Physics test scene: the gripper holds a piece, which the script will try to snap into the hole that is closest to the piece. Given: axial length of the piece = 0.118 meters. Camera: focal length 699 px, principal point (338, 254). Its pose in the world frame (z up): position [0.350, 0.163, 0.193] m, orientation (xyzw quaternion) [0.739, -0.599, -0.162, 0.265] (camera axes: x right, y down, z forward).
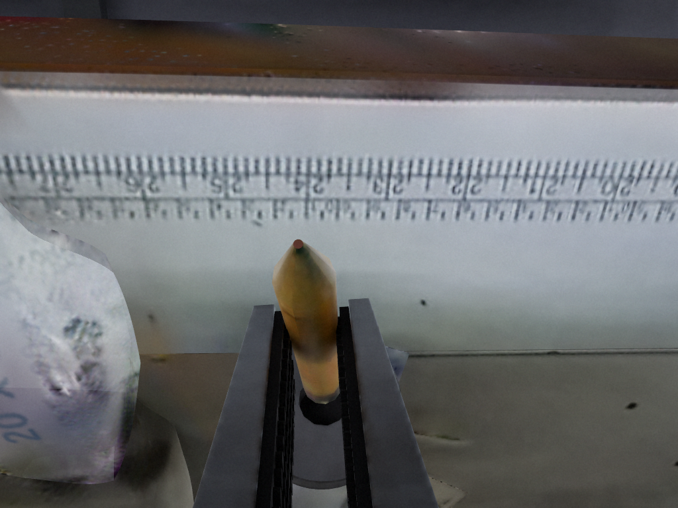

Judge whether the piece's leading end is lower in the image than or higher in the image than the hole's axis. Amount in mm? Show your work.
Leading end at (322, 385), hole at (323, 400)
Gap along the axis ≈ 10.4 mm
Pushed straight in, it lands at (321, 392)
Its miss has a component of 7.6 px up in the image
Scale that way ≈ 3.16 px/mm
Offset = 7.6 / 3.16 = 2.4 mm
=> Higher, 2.4 mm

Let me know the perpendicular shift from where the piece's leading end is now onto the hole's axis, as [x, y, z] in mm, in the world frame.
[-1.1, -0.7, 2.1]

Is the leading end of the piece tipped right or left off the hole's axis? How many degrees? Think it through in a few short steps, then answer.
Leading end at (322, 385)
50 mm back along its center line: (316, 348)
If it were straight, that would be at (328, 335)
The difference has a component of 11.8 px left
At about 4.24 px/mm, that's 11.8 / 4.24 = 2.8 mm
Its tail end leans asin(2.8 / 50) = 3° that way, so its leading end points right
=> Right, 3°

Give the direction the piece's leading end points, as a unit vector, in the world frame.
[-0.80, -0.24, -0.55]

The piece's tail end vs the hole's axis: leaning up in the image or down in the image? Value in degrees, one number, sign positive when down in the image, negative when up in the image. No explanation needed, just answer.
4

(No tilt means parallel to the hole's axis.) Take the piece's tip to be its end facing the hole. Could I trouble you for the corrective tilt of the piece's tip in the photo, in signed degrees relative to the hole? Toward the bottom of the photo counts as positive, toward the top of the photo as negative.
+4°
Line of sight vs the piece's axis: 10°
